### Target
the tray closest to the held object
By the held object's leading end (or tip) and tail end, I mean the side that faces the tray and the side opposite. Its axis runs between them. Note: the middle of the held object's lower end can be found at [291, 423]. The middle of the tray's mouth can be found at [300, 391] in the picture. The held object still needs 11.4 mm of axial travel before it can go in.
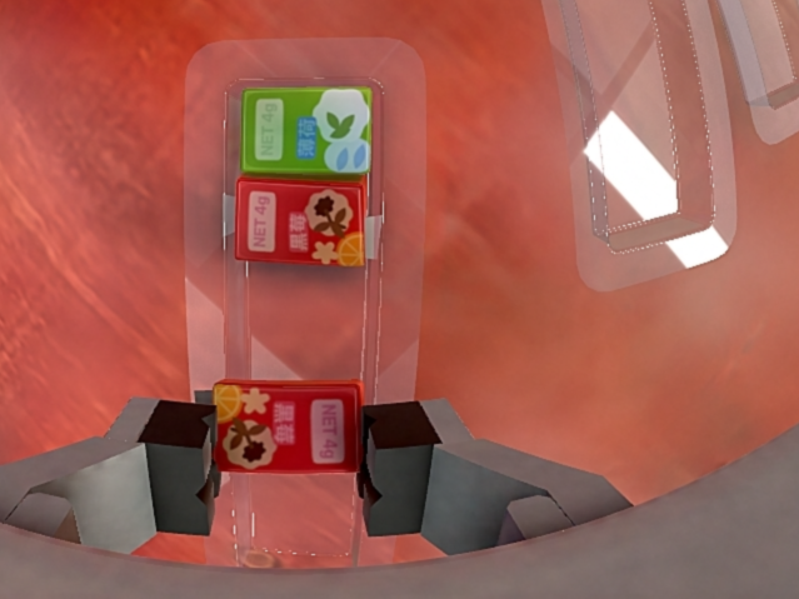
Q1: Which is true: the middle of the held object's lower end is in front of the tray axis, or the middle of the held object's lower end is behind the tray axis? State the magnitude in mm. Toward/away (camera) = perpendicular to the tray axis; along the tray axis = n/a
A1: 1 mm behind

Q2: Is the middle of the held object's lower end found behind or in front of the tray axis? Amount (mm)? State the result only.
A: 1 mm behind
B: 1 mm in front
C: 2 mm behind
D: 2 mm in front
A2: A

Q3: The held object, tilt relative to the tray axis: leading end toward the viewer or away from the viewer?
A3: Away

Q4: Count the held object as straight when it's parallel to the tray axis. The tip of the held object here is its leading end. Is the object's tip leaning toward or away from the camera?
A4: It's leaning away from the camera.
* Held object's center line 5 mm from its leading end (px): [292, 430]
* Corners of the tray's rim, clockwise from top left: [226, 81], [381, 79], [355, 587], [239, 578]
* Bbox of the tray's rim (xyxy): [226, 79, 381, 587]
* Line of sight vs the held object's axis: 15°
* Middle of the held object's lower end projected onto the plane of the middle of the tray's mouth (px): [298, 395]
